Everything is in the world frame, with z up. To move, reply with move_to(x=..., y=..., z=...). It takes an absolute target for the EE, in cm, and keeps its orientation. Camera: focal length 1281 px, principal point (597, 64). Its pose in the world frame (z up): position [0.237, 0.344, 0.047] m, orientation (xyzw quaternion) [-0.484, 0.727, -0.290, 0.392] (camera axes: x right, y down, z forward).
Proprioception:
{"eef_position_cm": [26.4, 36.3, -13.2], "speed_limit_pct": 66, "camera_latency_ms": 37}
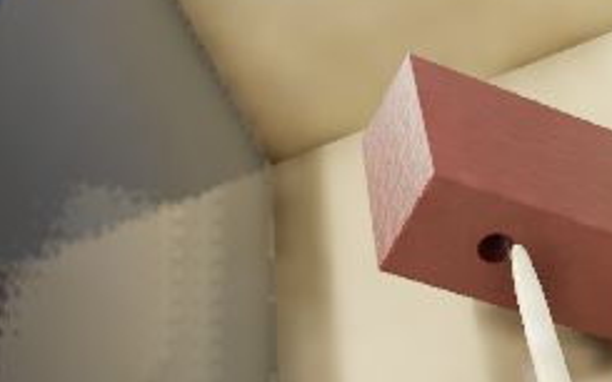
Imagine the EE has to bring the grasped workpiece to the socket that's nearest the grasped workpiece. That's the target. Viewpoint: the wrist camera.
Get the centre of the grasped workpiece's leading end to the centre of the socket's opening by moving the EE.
move_to(x=26.8, y=36.8, z=-13.4)
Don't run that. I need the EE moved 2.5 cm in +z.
move_to(x=26.4, y=36.3, z=-10.7)
